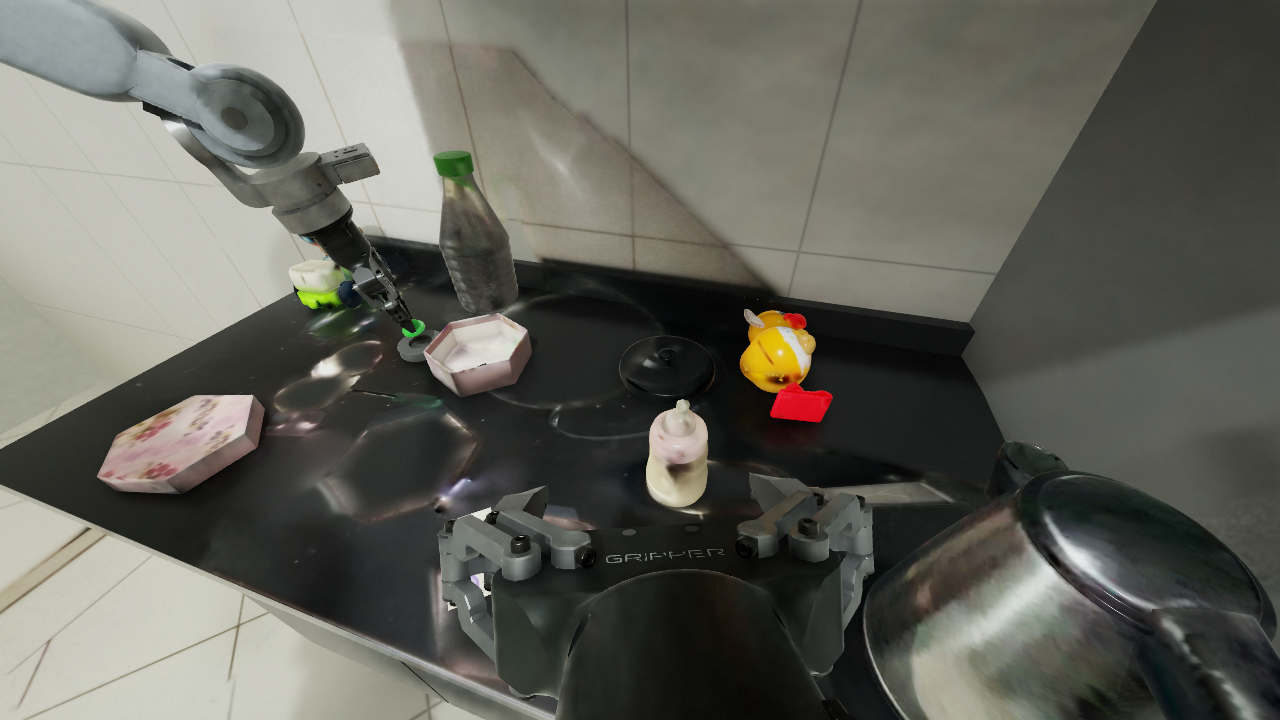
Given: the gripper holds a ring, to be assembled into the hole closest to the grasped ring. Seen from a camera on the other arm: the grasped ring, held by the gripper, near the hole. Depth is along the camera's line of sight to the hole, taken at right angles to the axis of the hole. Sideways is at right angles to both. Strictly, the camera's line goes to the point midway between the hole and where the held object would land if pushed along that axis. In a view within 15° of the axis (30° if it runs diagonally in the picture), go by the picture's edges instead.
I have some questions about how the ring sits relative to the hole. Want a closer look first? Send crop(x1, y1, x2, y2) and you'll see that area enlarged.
crop(360, 290, 460, 390)
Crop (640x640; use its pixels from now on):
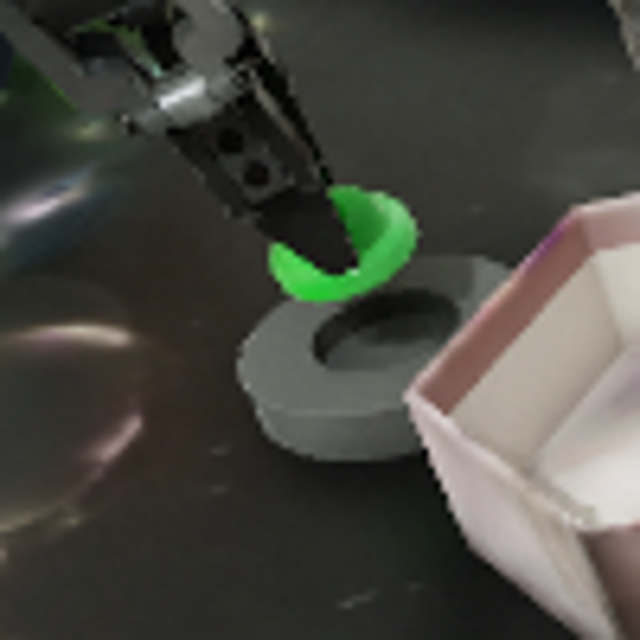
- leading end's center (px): (351, 256)
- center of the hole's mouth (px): (385, 330)
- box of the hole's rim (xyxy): [310, 289, 460, 372]
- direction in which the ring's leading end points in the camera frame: [0.11, 0.67, 0.73]
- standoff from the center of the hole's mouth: 23 mm
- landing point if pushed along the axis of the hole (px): (382, 330)
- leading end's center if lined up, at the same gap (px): (354, 256)
